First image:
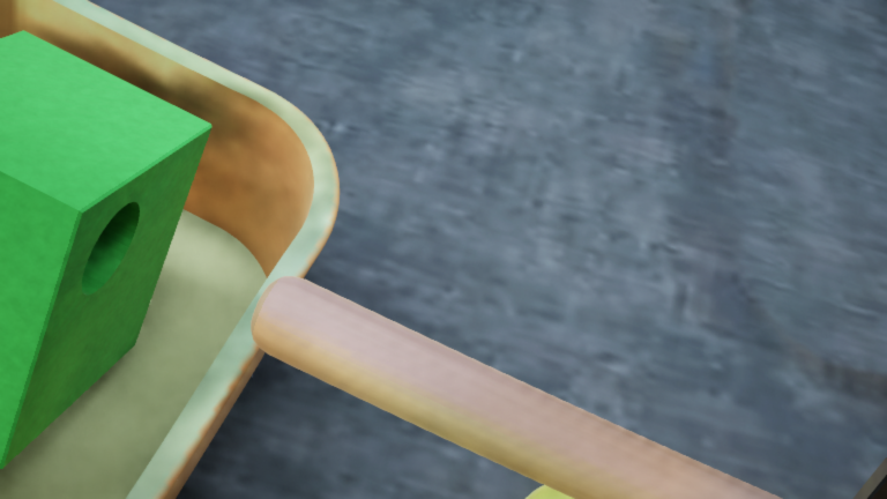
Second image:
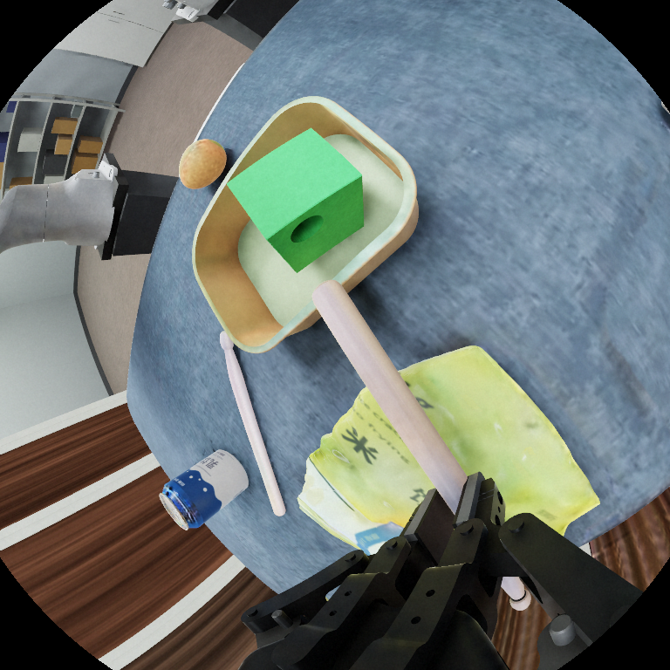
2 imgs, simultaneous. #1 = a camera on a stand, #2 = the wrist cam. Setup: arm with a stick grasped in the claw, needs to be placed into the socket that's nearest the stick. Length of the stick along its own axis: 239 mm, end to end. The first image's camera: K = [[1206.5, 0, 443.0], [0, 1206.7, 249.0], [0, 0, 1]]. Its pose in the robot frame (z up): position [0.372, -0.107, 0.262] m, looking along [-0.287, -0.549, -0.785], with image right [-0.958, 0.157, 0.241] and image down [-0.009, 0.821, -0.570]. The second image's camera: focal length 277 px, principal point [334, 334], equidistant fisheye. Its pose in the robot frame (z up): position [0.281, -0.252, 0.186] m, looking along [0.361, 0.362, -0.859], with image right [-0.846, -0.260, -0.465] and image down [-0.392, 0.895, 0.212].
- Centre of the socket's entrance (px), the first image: [111, 248]
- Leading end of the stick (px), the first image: [262, 305]
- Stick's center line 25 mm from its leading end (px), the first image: [386, 362]
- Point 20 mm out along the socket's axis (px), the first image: [201, 294]
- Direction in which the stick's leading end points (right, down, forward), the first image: [-0.91, -0.41, 0.10]
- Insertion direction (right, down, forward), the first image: [-0.89, -0.45, 0.05]
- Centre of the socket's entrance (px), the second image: [307, 229]
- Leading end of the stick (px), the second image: [322, 286]
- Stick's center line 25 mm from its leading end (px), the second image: [352, 331]
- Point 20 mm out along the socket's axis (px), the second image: [328, 256]
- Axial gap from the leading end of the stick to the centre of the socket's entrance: 34.4 mm
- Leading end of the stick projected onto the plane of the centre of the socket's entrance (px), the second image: [283, 233]
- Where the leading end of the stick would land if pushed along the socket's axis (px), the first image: [96, 221]

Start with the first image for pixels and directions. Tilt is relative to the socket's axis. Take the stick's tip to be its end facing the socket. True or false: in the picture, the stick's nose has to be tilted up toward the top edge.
True

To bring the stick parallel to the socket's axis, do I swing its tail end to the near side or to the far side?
Far side

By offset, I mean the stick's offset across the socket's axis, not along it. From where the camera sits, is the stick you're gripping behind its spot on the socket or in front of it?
In front

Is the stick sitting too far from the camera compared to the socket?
No
